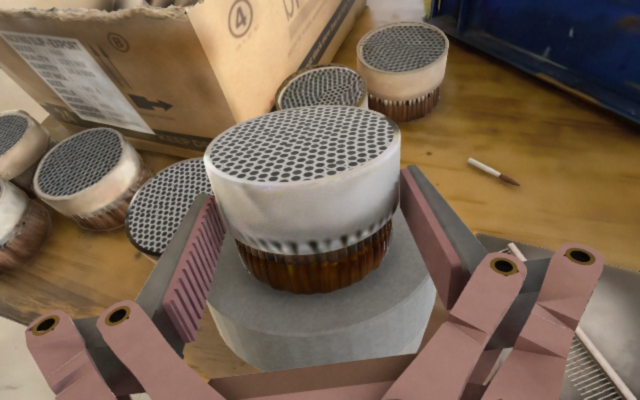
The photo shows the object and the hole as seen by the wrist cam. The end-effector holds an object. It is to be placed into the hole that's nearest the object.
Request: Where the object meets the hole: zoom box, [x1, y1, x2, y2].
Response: [110, 30, 450, 370]
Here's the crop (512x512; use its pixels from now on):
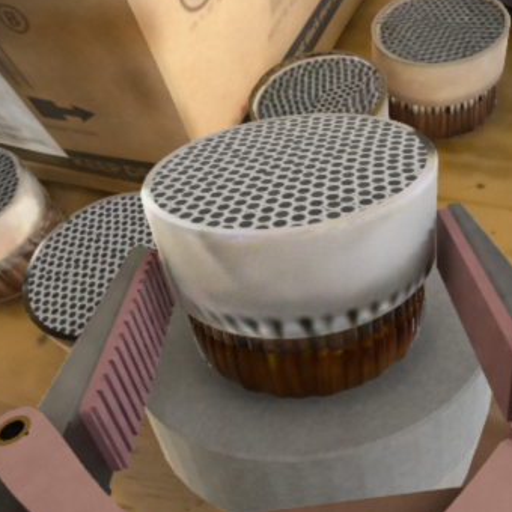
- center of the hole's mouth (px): [309, 306]
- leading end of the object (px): [309, 315]
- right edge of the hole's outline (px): [422, 287]
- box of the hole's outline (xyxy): [195, 245, 426, 393]
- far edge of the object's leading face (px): [300, 256]
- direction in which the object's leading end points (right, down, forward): [0.11, 0.83, 0.54]
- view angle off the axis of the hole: 53°
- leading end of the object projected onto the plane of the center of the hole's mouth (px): [310, 320]
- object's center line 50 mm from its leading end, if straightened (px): [287, 180]

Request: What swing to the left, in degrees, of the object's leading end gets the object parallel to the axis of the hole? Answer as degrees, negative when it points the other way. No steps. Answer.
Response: -1

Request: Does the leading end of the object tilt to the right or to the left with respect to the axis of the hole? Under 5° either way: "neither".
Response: neither

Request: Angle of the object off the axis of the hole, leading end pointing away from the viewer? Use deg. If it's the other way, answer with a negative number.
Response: +1

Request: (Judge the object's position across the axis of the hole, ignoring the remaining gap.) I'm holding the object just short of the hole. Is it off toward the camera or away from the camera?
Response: It's off toward the camera.
